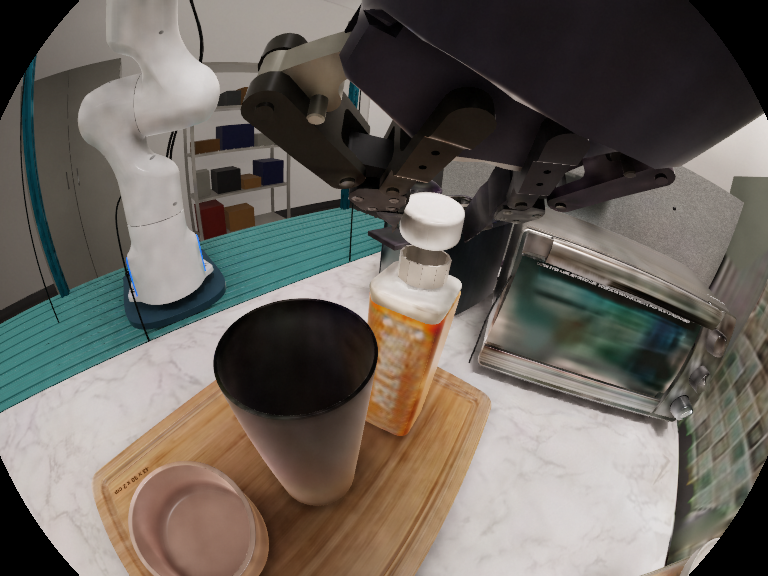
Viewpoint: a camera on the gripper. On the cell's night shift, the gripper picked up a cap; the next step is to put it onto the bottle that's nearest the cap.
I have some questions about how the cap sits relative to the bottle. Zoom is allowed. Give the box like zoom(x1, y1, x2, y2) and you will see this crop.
zoom(380, 190, 480, 290)
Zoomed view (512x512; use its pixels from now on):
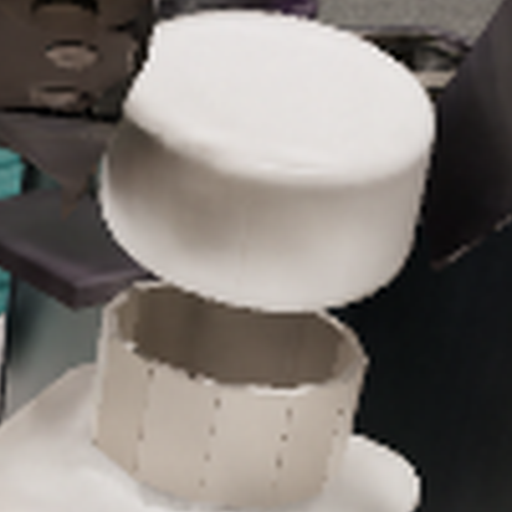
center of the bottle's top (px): (235, 331)
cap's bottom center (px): (255, 216)
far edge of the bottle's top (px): (244, 283)
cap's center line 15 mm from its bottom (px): (273, 121)
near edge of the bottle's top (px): (224, 389)
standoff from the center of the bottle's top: 17.0 mm
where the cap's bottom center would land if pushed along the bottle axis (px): (235, 331)

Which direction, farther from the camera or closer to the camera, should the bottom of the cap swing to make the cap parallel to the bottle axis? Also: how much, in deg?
14.8° closer

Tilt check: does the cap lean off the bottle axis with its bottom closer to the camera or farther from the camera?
farther
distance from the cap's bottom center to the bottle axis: 0.2 mm
